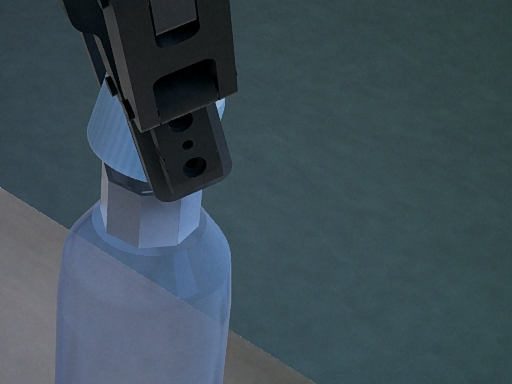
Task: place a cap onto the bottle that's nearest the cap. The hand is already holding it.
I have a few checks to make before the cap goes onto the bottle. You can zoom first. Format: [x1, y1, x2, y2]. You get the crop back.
[20, 80, 200, 260]
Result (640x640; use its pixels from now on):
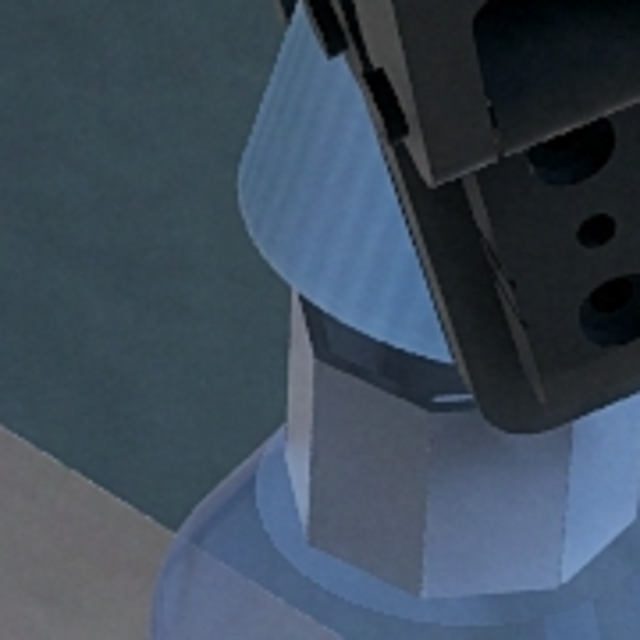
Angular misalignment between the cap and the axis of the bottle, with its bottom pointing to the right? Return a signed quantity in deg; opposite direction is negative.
-12.8
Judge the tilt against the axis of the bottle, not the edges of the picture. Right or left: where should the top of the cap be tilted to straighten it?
left
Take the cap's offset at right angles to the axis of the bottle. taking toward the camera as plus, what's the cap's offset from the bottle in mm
+1.3 mm
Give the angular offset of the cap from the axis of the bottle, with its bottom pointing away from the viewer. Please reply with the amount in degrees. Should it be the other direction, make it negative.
-4.0
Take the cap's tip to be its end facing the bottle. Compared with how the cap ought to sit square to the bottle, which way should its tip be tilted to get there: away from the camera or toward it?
Away from the camera
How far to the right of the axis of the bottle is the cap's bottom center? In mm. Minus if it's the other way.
-2.2
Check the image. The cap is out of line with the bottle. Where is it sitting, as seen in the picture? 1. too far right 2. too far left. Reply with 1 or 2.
2
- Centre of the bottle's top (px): (472, 303)
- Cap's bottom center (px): (448, 244)
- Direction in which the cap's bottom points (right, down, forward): [-0.31, 0.80, 0.52]
